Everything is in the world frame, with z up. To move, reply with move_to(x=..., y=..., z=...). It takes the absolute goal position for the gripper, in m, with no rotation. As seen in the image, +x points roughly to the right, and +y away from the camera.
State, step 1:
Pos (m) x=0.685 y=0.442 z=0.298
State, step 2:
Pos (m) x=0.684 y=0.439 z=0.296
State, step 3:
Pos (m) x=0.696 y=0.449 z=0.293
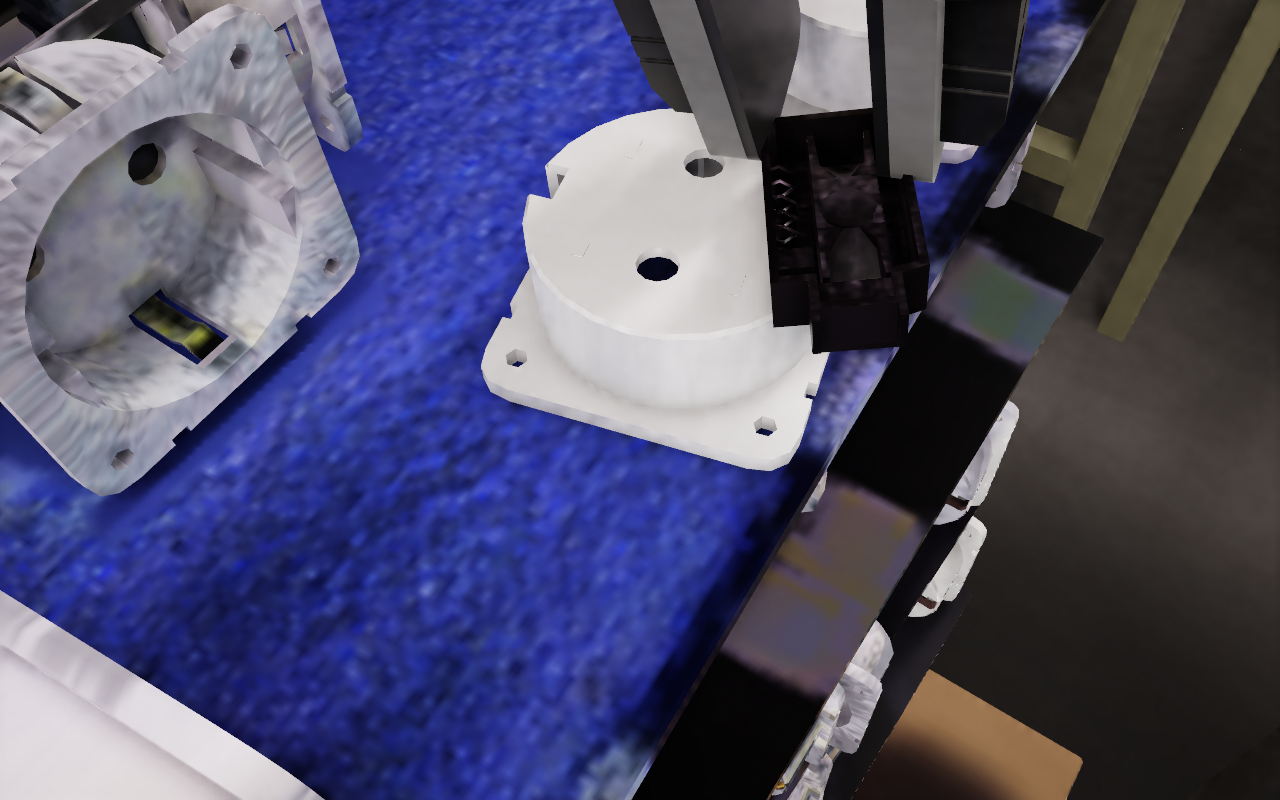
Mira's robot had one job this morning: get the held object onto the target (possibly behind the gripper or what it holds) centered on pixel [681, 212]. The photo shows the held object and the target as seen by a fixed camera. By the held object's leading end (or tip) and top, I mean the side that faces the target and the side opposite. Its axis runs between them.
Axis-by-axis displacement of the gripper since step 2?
x=0.012 y=0.010 z=-0.003

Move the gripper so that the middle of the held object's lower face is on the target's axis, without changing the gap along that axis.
move_to(x=0.677, y=0.459, z=0.293)
